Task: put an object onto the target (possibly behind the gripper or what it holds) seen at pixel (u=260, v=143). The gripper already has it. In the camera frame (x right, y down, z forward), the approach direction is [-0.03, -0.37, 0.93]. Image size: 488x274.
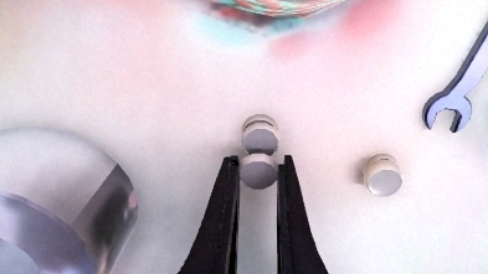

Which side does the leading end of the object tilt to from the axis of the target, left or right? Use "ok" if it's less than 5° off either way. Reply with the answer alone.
ok

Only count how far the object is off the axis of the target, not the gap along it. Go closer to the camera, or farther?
Closer.
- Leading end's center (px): (258, 167)
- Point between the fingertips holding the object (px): (258, 164)
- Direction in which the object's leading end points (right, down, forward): [-0.04, -0.46, 0.89]

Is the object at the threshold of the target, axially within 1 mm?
No
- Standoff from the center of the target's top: 8 mm
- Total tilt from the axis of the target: 5.3°
